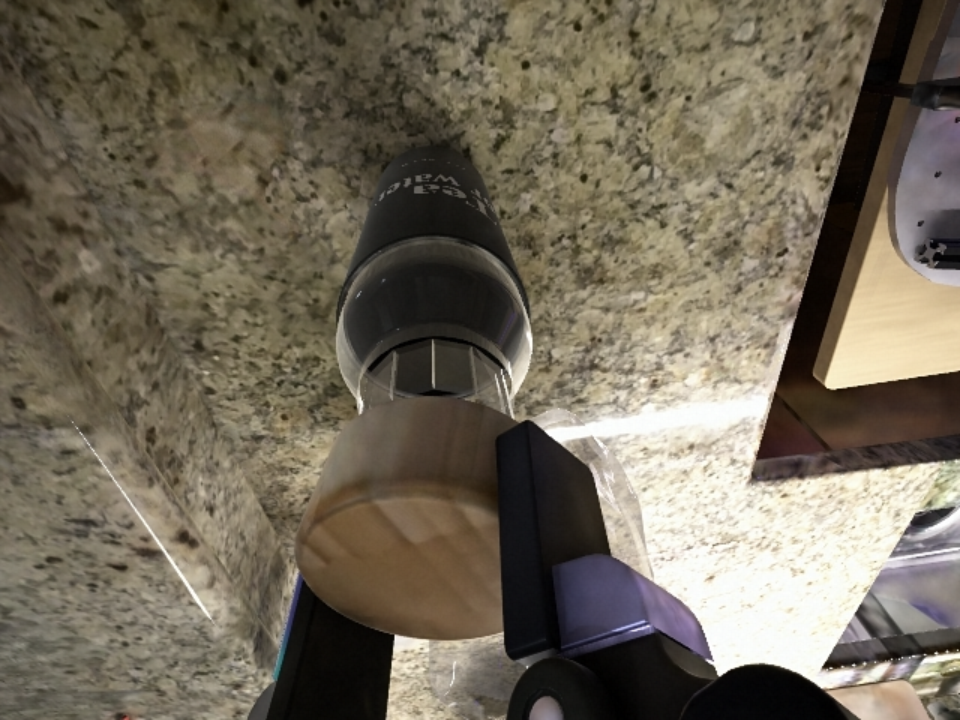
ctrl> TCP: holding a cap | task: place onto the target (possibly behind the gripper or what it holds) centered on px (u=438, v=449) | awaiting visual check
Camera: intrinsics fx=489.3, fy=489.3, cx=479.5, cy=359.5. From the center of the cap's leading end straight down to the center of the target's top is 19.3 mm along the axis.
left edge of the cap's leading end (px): (331, 473)
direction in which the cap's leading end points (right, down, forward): [0.06, -0.58, 0.81]
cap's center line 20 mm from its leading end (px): (429, 564)
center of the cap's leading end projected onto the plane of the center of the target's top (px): (440, 423)

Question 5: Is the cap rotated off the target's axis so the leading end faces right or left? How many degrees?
right, 8°

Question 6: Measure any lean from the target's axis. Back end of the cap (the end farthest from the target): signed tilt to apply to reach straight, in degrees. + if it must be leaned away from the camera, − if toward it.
-2°
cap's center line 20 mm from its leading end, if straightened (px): (444, 561)
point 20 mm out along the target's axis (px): (439, 511)
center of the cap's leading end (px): (442, 480)
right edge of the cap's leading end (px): (554, 487)

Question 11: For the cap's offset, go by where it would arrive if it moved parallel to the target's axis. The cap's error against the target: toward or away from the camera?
Toward

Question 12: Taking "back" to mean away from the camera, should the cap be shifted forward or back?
back
